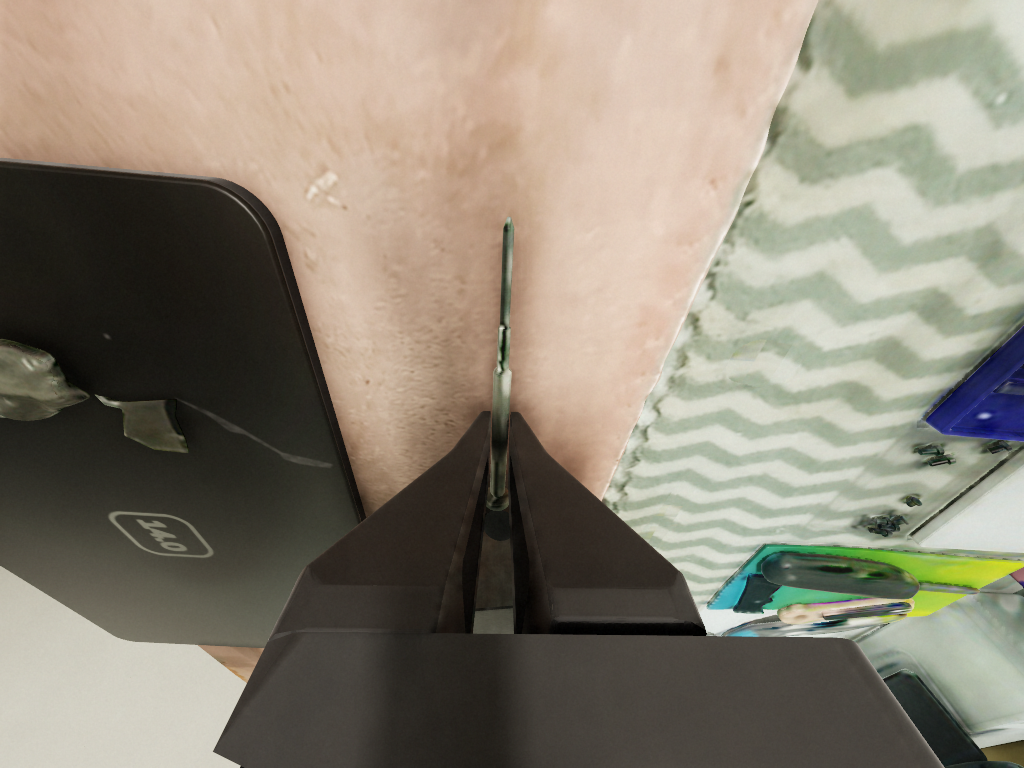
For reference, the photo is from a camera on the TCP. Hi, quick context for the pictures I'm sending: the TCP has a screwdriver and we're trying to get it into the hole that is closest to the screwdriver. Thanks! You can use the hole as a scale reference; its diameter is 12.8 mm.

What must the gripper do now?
Swing the screwdriver's tail end 9° right and 3° toward the camera, pivoting on its leading end. Move the screwdriver 3.5 mm right and 7.6 mm toward the camera. Then slide it straight in.
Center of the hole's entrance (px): (499, 524)
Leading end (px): (497, 501)
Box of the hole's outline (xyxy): [482, 509, 515, 540]
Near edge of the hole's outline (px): (494, 540)
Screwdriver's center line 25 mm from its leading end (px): (499, 454)
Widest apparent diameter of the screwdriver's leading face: 25 px
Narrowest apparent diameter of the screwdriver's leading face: 21 px
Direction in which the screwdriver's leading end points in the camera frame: [-0.05, 0.86, 0.52]
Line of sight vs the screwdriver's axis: 40°
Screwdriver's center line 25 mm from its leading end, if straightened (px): (509, 460)
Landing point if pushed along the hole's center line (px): (495, 505)
